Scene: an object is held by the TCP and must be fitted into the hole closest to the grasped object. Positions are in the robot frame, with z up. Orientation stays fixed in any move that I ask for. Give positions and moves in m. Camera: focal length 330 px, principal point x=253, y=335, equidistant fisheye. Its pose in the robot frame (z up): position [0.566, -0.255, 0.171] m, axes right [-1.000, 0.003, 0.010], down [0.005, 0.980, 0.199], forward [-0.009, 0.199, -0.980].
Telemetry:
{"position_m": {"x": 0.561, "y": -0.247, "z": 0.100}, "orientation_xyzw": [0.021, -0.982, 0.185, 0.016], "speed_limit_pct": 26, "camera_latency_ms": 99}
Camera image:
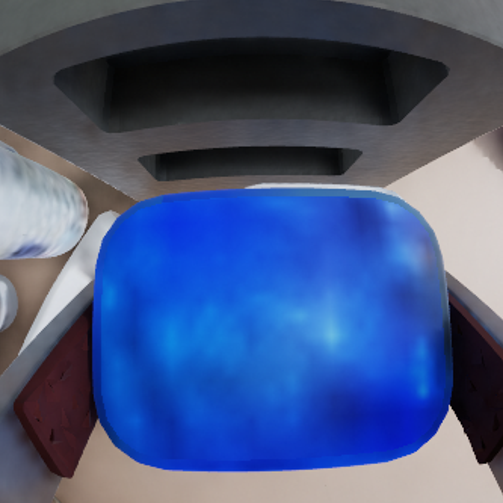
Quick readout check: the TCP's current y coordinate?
-0.247 m

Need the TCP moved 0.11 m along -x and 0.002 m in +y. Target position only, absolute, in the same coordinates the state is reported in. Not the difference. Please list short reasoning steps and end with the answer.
Now at {"x": 0.561, "y": -0.247, "z": 0.100}
Move by {"x": -0.110, "y": 0.002, "z": 0.000}
x: 0.561 - 0.110 = 0.451
y: -0.247 + 0.002 = -0.245
z: 0.100 + 0.000 = 0.100
So: {"x": 0.451, "y": -0.245, "z": 0.100}
